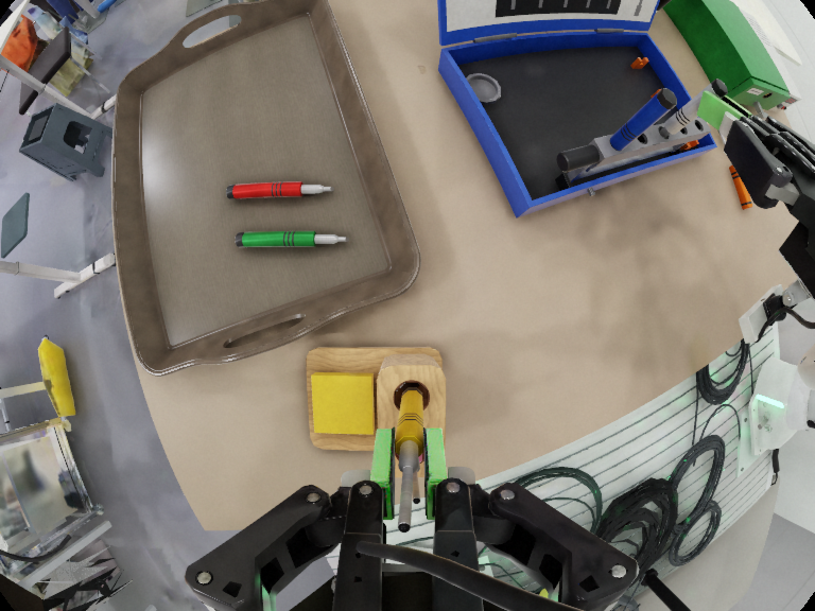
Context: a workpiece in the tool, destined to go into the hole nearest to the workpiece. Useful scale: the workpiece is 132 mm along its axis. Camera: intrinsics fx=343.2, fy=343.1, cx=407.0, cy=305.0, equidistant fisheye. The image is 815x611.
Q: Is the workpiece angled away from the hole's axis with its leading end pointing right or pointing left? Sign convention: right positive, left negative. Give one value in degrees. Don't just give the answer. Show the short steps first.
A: Leading end at (412, 396)
50 mm back along its center line: (410, 426)
If it were straight, that would be at (416, 419)
The difference has a component of 5.5 px left
At about 1.96 px/mm, that's 5.5 / 1.96 = 2.8 mm
Its back end leans asin(2.8 / 50) = 3° that way, so its leading end points right
So: 3
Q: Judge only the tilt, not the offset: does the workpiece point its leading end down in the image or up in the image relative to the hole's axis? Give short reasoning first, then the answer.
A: Leading end at (412, 396)
50 mm back along its center line: (410, 426)
If it were straight, that would be at (416, 419)
The difference has a component of 7.0 px down in the image
At about 1.82 px/mm, that's 7.0 / 1.82 = 3.8 mm
Its back end leans asin(3.8 / 50) = 4° that way, so its leading end points up in the image
So: up
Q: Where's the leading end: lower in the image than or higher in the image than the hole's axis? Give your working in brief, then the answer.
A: Leading end at (412, 396), hole at (411, 397)
Gap along the axis ≈ 3.5 mm
Pushed straight in, it lands at (412, 395)
Its miss has a component of 2.8 px up in the image
Scale that way ≈ 1.45 px/mm
Offset = 2.8 / 1.45 = 1.9 mm
So: higher
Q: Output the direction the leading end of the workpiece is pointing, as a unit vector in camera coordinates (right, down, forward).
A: [0.03, -0.06, 1.00]
